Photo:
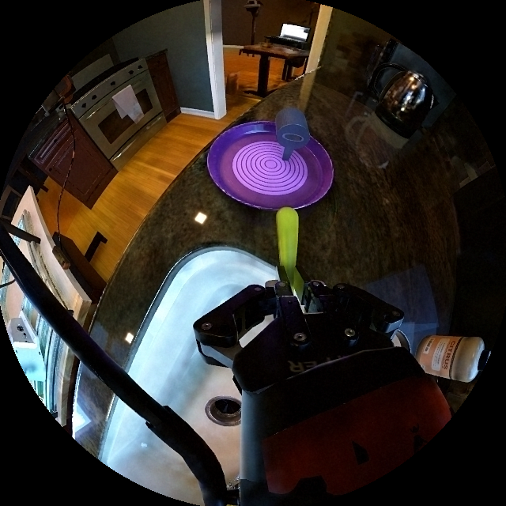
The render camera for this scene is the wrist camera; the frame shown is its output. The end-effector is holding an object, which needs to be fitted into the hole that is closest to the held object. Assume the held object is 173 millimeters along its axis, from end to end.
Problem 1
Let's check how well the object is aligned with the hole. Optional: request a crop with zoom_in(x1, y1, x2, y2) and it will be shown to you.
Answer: zoom_in(180, 100, 380, 300)
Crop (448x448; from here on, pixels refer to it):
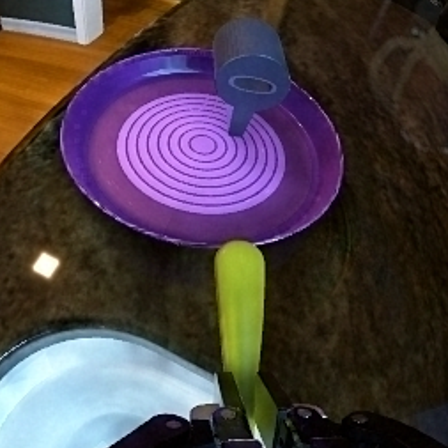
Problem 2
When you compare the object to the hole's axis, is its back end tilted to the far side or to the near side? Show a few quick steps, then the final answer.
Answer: If it were straight, the object would be seen about 60° from end-on
It's seen about 74° from end-on
Its back end leans 74 - 60 = 14° to the far side, so its leading end points to the near side
Answer: far side
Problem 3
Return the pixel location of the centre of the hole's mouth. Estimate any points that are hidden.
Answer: (253, 84)
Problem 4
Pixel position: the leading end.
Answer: (239, 240)
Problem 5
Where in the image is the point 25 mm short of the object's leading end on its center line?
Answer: (240, 294)
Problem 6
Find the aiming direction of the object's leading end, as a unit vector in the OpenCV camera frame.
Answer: [0.01, -1.00, 0.03]
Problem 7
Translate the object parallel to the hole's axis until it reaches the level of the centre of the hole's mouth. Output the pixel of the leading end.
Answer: (230, 86)
